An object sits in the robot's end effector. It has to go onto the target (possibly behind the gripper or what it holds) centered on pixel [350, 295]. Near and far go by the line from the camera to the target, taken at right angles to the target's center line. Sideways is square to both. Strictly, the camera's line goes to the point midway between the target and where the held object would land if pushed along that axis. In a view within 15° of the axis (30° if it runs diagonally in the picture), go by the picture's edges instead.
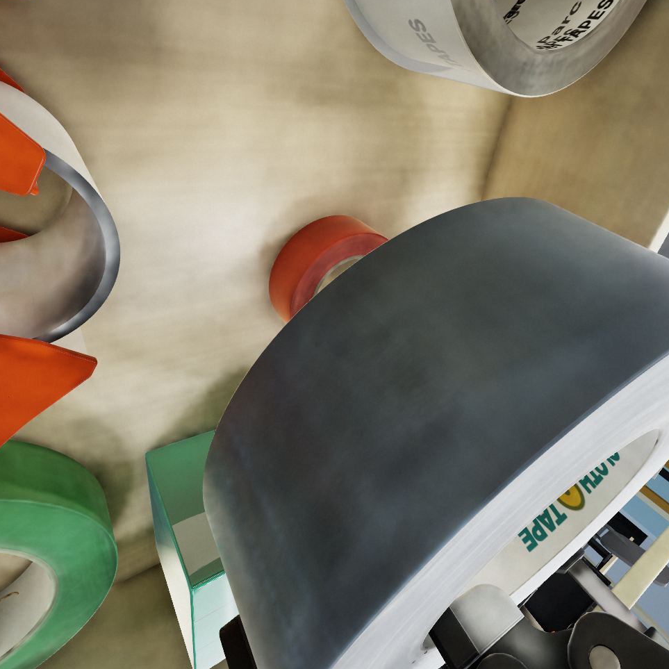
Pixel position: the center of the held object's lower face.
(428,406)
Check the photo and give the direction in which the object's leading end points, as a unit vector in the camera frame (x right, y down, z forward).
[-0.52, -0.56, 0.65]
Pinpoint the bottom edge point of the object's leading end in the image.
(272,556)
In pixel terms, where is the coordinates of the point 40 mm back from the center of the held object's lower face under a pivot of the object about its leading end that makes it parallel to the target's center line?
(531,506)
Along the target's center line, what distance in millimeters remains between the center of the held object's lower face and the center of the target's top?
55.9 mm
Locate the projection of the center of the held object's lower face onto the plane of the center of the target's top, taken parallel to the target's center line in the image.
(335,317)
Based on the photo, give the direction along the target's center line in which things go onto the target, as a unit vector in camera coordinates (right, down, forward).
[-0.57, -0.50, 0.65]
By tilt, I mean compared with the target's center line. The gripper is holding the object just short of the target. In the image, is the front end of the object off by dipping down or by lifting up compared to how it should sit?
up
